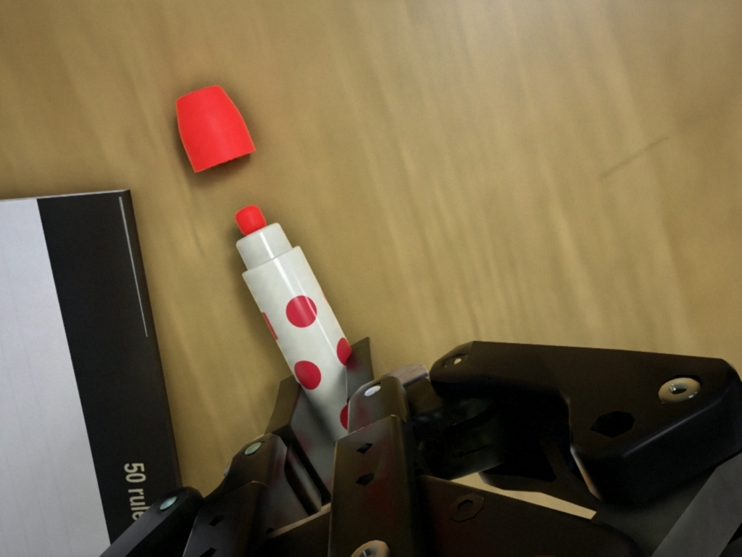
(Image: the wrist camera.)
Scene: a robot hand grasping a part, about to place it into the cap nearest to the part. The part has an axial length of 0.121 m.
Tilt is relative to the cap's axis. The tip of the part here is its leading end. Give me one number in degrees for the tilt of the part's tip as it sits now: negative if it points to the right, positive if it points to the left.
+5°
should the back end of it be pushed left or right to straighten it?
left
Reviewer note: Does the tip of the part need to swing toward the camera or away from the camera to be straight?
The tip needs to swing 9° toward the camera.
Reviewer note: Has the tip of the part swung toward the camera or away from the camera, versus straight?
The tip has swung 9° away from the camera.
